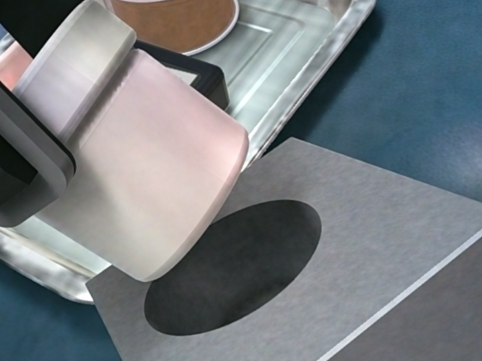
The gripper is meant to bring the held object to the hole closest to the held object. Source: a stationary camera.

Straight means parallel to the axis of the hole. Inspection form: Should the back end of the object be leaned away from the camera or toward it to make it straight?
The back end should be leaned 9° toward the camera.

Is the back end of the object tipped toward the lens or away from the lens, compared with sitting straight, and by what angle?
Away from the lens, 9°

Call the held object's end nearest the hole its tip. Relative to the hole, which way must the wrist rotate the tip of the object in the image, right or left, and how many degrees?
Left, 22 degrees

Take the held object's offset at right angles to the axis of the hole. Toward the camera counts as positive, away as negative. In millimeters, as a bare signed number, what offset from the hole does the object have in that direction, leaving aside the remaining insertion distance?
-3

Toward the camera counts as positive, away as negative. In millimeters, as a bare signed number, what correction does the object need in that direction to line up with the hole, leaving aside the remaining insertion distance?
3

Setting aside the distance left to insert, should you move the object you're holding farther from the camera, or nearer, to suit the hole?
Nearer
